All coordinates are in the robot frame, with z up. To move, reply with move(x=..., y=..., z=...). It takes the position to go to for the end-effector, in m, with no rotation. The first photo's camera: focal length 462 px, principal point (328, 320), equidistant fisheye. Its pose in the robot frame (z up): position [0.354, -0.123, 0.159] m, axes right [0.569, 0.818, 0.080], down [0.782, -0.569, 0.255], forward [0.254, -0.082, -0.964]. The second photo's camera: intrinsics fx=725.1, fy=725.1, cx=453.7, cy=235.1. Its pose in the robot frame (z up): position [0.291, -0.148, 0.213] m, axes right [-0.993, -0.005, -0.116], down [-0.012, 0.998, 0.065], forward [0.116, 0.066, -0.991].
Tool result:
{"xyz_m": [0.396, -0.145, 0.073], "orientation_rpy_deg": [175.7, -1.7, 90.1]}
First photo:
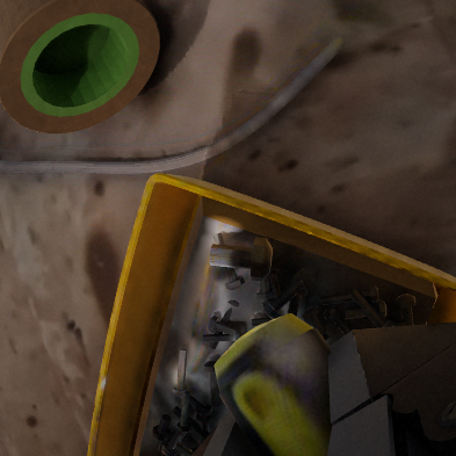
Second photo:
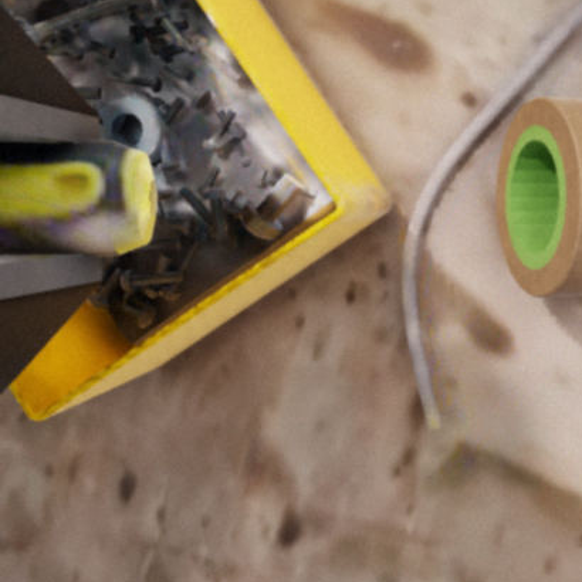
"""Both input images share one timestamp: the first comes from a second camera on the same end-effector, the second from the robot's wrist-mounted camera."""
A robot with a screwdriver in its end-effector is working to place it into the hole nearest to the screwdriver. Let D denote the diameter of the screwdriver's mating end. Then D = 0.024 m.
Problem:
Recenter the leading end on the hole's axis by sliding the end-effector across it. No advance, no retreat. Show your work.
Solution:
Now at [0.396, -0.145, 0.073]
Move by [-0.006, 0.000, 0.013]
x: 0.396 - 0.006 = 0.390
y: -0.145 + 0.000 = -0.145
z: 0.073 + 0.013 = 0.086
Answer: move(x=0.390, y=-0.145, z=0.086)
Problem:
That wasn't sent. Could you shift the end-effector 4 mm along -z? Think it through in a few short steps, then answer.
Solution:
Now at [0.396, -0.145, 0.073]
Move by [0.000, 0.000, -0.004]
x: 0.396 + 0.000 = 0.396
y: -0.145 + 0.000 = -0.145
z: 0.073 - 0.004 = 0.069
Answer: move(x=0.396, y=-0.145, z=0.069)
